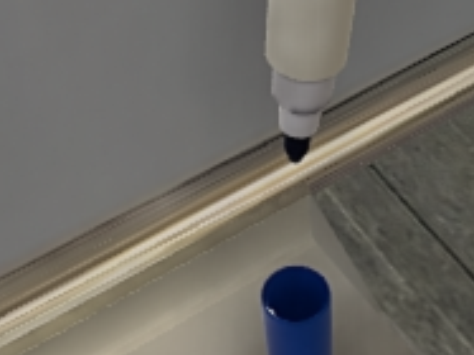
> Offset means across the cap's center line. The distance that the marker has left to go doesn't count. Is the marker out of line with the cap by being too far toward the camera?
No
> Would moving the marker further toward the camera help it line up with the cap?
Yes
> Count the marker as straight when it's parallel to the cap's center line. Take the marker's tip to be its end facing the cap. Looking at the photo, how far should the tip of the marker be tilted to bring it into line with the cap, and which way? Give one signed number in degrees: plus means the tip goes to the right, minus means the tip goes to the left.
6°
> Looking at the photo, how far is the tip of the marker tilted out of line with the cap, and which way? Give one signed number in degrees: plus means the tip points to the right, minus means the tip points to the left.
-6°
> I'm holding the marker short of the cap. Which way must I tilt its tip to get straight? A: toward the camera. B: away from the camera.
B
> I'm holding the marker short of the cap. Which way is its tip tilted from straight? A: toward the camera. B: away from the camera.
A
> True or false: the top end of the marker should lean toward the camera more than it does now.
True
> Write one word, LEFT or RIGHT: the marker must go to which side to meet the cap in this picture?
LEFT
